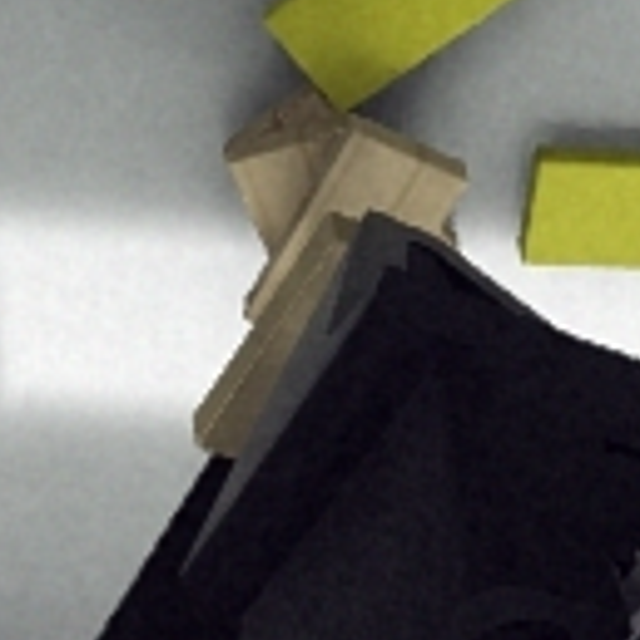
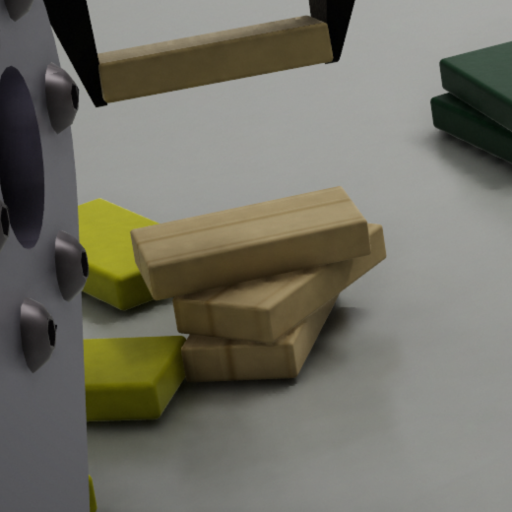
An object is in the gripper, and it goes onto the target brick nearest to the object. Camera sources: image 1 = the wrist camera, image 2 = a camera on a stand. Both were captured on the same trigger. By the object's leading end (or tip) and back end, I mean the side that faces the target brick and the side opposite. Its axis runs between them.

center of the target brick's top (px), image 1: (352, 254)
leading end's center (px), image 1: (321, 338)
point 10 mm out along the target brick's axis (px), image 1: (352, 289)
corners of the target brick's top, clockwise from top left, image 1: (352, 129), (472, 181), (352, 366), (239, 321)
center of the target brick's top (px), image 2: (247, 224)
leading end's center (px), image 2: (213, 77)
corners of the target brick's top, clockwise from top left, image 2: (127, 228), (342, 183), (368, 219), (147, 266)
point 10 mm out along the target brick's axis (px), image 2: (238, 172)
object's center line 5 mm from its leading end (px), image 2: (208, 49)
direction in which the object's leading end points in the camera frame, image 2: [0.16, 0.98, 0.13]
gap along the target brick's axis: 30 mm
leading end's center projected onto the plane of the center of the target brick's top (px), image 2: (238, 238)
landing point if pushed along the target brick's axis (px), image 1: (325, 227)
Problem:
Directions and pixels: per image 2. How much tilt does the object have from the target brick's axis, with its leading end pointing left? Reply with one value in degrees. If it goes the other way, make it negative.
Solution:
-1
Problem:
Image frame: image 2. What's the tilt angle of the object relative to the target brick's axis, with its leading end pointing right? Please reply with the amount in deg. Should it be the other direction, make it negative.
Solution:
+1
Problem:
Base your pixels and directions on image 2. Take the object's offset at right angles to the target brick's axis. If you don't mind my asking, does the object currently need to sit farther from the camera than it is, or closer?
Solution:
farther
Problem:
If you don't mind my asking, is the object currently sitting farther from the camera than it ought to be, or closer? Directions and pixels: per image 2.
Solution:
closer
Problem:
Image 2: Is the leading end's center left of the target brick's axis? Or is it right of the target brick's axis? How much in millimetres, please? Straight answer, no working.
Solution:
left, 2 mm
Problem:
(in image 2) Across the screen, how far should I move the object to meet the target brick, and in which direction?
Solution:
2 mm to the right
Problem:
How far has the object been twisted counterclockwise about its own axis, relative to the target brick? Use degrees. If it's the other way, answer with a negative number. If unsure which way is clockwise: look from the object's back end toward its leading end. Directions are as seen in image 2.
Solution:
-2
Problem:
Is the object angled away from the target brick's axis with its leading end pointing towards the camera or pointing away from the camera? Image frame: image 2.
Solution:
towards
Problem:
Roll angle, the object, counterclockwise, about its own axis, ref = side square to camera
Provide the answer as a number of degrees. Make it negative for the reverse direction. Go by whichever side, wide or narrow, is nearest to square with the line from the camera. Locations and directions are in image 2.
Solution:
+6
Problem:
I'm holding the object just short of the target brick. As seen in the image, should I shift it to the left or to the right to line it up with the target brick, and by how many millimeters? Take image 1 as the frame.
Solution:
To the right, 4 mm
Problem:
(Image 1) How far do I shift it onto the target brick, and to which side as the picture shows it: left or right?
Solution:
4 mm to the right
